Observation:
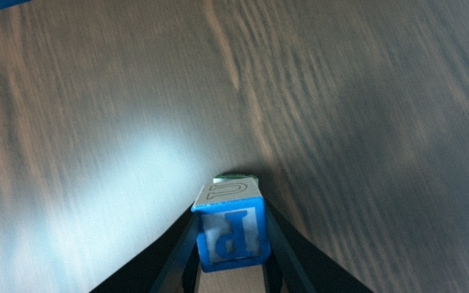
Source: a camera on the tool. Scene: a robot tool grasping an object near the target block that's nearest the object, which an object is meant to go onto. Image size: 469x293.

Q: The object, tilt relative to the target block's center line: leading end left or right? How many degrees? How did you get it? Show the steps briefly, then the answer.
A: Leading end at (231, 204)
30 mm back along its center line: (232, 235)
If it were straight, that would be at (232, 222)
The difference has a component of 0.2 px left
At about 2.37 px/mm, that's 0.2 / 2.37 = 0.1 mm
Its rear end leans asin(0.1 / 30) = 0° that way
=> 0°
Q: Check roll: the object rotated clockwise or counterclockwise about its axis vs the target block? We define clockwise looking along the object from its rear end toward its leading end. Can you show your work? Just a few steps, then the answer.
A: Across its leading end, its midline runs from (206, 208) to (257, 200)
Matched to the target block, that would run from (206, 204) to (257, 204)
So it's rolled about 9° counterclockwise
=> Counterclockwise
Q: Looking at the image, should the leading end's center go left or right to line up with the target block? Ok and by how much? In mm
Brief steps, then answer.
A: Leading end at (231, 204), target block at (235, 200)
Gap along the axis ≈ 11.5 mm
Pushed straight on, it lands at (231, 200)
Its miss has a component of 3.9 px left
Scale that way ≈ 1.5 px/mm
Offset = 3.9 / 1.5 = 2.6 mm
=> Right, 2.6 mm
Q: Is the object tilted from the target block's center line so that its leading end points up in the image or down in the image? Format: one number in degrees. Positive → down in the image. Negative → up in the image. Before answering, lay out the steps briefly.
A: Leading end at (231, 204)
30 mm back along its center line: (232, 235)
If it were straight, that would be at (232, 222)
The difference has a component of 14.1 px down in the image
At about 2.47 px/mm, that's 14.1 / 2.47 = 5.7 mm
Its rear end leans asin(5.7 / 30) = 11° that way, so its leading end points up in the image
=> -11
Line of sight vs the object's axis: 24°
